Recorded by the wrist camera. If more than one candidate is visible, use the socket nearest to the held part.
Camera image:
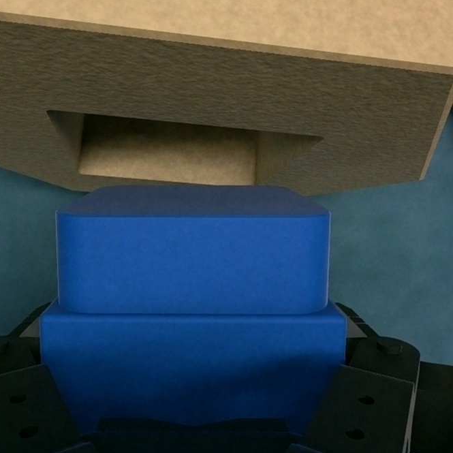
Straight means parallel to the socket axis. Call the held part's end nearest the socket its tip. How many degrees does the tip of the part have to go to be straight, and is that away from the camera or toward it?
18°, away from the camera
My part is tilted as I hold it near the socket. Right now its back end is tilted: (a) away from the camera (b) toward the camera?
a
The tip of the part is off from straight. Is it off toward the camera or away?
toward
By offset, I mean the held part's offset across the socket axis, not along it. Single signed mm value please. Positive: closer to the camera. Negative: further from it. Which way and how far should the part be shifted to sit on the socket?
-14
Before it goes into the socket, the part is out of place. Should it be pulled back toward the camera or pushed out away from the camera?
Pushed out
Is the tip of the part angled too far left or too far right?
Too far left
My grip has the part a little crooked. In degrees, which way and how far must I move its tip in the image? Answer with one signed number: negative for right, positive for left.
-3°
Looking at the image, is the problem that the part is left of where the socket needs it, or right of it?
It's right of it.
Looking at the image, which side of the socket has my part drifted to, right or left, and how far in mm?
Right, 5 mm
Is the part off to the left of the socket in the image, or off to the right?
It's off to the right.
